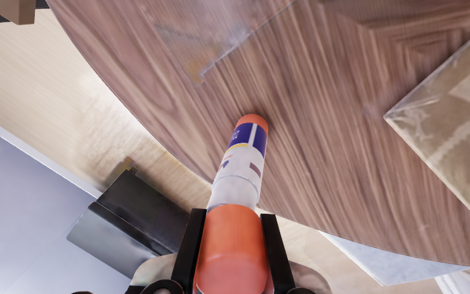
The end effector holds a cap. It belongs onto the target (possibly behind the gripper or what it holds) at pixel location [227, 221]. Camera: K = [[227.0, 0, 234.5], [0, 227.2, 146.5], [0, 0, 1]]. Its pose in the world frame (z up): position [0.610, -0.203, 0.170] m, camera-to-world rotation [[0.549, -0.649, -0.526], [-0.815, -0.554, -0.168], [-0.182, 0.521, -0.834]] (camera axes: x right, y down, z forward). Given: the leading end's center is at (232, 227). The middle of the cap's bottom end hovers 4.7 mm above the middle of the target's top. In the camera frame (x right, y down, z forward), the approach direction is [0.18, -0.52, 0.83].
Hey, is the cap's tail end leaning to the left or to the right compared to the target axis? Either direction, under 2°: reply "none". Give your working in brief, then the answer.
Leading end at (232, 227)
20 mm back along its center line: (232, 267)
If it were straight, that would be at (221, 270)
The difference has a component of 9.1 px to the right
At about 2.68 px/mm, that's 9.1 / 2.68 = 3.4 mm
Its tail end leans asin(3.4 / 20) = 10° that way, so its leading end points to the left
=> right
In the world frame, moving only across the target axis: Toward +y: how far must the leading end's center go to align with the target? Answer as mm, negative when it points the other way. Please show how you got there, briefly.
Move to the right ≈ -2.5 mm, along [0.41, -0.91, 0.00]
Move further from the camera ≈ 2.8 mm, along [-0.91, -0.41, 0.00]
y: -2.5 × -0.91 + 2.8 × -0.41 = 1.1 mm
=> 1.1
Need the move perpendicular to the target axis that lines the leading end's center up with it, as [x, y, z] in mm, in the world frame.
[-3.6, 1.2, 0.0]
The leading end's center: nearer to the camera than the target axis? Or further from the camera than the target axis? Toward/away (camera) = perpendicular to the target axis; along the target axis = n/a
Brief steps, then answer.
Leading end at (232, 227), target at (227, 221)
Gap along the axis ≈ 4.7 mm
Pushed straight on, it lands at (233, 219)
Its miss has a component of 3.9 px nearer to the camera
Scale that way ≈ 1.4 px/mm
Offset = 3.9 / 1.4 = 2.8 mm
=> nearer
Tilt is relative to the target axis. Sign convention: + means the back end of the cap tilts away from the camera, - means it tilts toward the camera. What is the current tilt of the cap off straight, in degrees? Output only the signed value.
-9
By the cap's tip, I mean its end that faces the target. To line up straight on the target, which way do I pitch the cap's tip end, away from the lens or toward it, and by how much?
Toward the lens, 9°
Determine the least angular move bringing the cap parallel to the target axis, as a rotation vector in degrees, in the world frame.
[-5, -12, 0]
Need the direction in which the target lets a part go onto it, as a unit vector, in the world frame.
[0.00, 0.00, -1.00]
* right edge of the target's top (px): (252, 228)
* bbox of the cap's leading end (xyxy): [202, 203, 261, 248]
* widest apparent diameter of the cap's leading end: 59 px
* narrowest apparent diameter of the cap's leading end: 45 px
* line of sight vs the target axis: 51°
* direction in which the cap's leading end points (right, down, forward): [-0.01, -0.42, 0.91]
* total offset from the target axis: 3.7 mm
